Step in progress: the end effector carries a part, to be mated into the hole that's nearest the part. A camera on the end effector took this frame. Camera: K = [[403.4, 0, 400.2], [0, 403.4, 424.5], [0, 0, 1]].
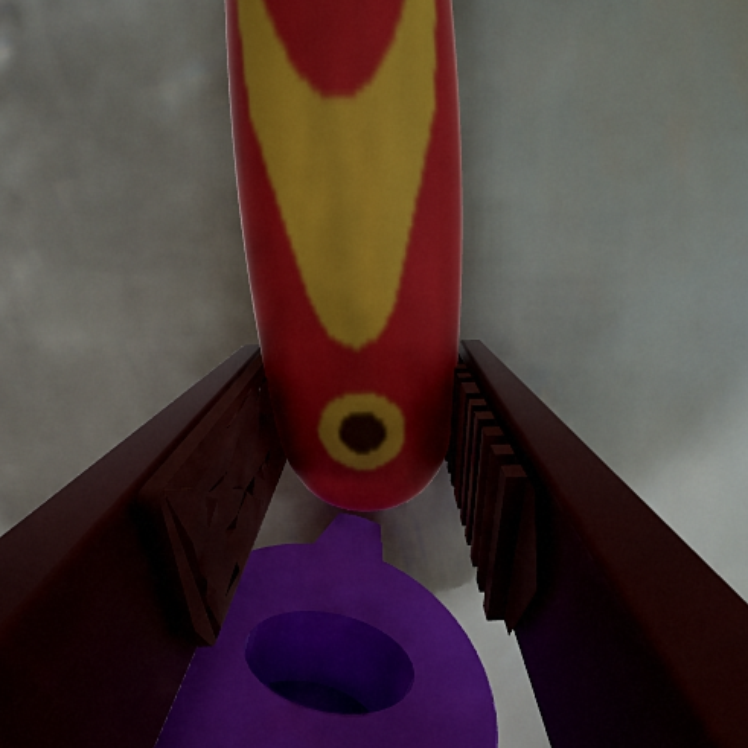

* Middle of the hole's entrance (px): x=332, y=656
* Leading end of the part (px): x=370, y=505
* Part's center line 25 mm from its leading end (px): x=362, y=378
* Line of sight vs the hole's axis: 41 deg
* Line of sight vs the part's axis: 57 deg
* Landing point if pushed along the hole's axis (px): x=335, y=609
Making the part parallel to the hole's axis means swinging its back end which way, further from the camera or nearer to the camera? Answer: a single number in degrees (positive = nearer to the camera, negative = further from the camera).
-5
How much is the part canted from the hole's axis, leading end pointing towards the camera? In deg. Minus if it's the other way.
-5
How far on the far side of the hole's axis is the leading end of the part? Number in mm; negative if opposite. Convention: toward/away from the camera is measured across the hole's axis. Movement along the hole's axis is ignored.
11
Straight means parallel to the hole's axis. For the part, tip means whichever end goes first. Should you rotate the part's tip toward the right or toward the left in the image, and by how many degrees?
Toward the left, 19°
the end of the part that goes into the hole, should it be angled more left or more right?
left
